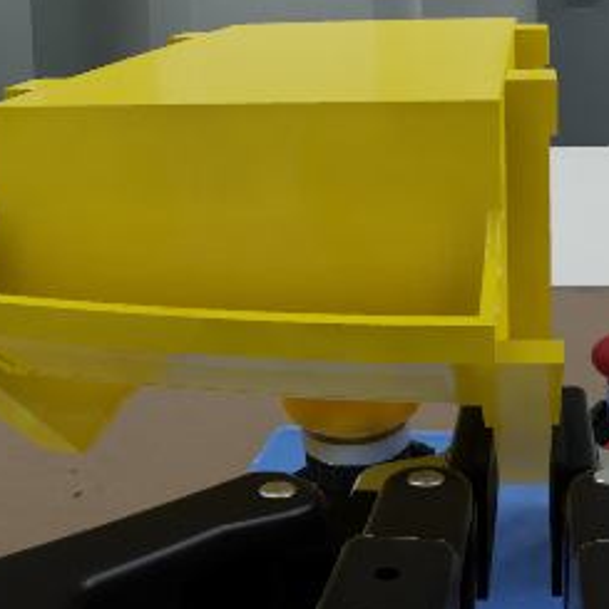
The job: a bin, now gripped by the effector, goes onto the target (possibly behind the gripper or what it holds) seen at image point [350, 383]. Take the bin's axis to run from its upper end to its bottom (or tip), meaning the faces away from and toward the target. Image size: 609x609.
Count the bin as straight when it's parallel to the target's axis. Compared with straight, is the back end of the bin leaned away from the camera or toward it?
Toward the camera

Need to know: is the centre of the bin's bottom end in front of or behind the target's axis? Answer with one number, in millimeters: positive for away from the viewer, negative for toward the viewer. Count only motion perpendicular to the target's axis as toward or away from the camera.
-2

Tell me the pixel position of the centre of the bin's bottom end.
[344, 330]

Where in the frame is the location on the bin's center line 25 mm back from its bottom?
[337, 243]

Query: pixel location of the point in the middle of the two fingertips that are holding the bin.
[524, 441]

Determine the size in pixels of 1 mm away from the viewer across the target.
1.5

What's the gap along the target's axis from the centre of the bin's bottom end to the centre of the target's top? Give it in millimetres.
17 mm

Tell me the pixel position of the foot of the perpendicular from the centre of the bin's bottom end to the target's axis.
[346, 327]

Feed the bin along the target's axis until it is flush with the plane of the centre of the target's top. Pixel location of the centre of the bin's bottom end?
[349, 387]

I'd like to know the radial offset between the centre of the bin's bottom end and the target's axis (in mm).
2
